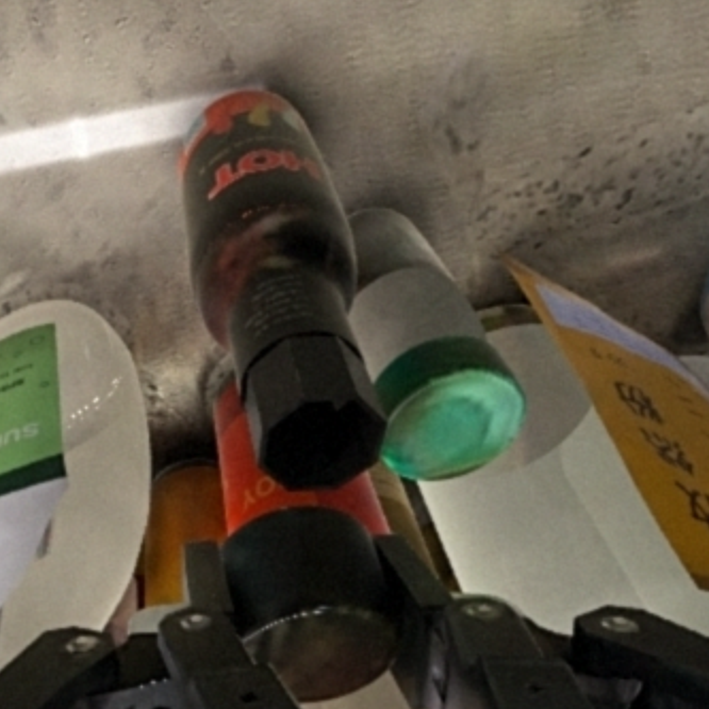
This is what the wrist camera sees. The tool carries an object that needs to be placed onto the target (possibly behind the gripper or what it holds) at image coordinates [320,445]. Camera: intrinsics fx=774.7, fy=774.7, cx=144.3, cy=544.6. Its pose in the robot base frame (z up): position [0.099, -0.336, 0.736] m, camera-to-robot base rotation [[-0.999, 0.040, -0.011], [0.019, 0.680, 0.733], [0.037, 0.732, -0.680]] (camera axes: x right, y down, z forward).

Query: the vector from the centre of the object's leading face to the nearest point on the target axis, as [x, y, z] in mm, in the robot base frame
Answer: [-7.9, -14.8, 0.0]
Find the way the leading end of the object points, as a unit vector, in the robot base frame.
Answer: [0.00, -0.01, -1.00]
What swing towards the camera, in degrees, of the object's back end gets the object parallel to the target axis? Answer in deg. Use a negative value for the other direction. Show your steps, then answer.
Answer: If it were straight, the object would be seen about 50° from end-on
It's seen about 50° from end-on
Its back end leans 50 - 50 = 0°
Answer: 0
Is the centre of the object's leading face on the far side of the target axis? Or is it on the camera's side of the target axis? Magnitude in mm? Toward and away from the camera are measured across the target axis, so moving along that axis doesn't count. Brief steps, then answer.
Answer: Leading end at (292,561), target at (320,445)
Gap along the axis ≈ 20.1 mm
Pushed straight on, it lands at (277,496)
Its miss has a component of 37.9 px away from the camera
Scale that way ≈ 3.22 px/mm
Offset = 37.9 / 3.22 = 11.8 mm
Answer: far side, 11.8 mm
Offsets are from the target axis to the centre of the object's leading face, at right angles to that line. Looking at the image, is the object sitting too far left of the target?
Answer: Yes
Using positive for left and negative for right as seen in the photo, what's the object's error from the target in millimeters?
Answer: +12.0 mm
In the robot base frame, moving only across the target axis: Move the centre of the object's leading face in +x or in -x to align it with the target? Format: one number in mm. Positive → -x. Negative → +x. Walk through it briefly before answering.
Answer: Move right ≈ 12.0 mm, along [-0.95, -0.30, 0.00]
Move away from the camera ≈ -11.7 mm, along [-0.30, 0.95, 0.00]
x: 12.0 × -0.95 + -11.7 × -0.3 = -7.9 mm
Answer: 7.9
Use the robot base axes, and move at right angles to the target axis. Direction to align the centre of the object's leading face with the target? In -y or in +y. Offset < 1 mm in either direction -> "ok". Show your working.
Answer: Move right ≈ 12.0 mm, along [-0.95, -0.30, 0.00]
Move away from the camera ≈ -11.7 mm, along [-0.30, 0.95, 0.00]
y: 12.0 × -0.3 + -11.7 × 0.95 = -14.7 mm
Answer: -y
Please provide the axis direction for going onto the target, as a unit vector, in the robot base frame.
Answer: [0.00, 0.00, -1.00]
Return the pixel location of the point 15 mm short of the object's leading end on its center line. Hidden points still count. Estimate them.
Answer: (304,617)
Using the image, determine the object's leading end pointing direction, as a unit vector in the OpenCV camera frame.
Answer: [-0.04, -0.74, 0.68]
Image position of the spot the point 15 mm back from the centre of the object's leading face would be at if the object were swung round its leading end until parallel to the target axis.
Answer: (304,616)
